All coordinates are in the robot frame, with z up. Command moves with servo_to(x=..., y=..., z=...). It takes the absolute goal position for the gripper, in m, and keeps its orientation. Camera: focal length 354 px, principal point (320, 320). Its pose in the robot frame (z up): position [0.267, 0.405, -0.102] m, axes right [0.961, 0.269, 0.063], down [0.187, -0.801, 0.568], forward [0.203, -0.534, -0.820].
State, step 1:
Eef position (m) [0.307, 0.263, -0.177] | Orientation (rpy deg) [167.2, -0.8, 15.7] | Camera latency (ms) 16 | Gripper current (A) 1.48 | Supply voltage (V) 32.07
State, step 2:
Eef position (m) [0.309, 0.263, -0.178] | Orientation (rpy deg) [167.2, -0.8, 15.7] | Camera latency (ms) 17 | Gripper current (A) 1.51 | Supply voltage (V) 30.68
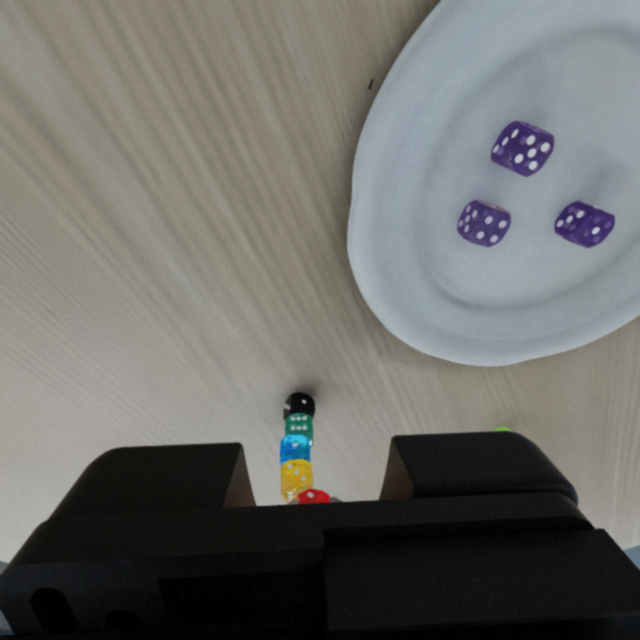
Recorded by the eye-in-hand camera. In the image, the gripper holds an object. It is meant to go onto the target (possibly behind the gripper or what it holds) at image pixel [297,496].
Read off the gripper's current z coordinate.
-0.178
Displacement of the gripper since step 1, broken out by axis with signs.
[0.002, 0.000, -0.001]
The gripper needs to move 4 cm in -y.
servo_to(x=0.309, y=0.223, z=-0.178)
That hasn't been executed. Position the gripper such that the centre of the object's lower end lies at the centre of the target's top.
servo_to(x=0.303, y=0.261, z=-0.180)
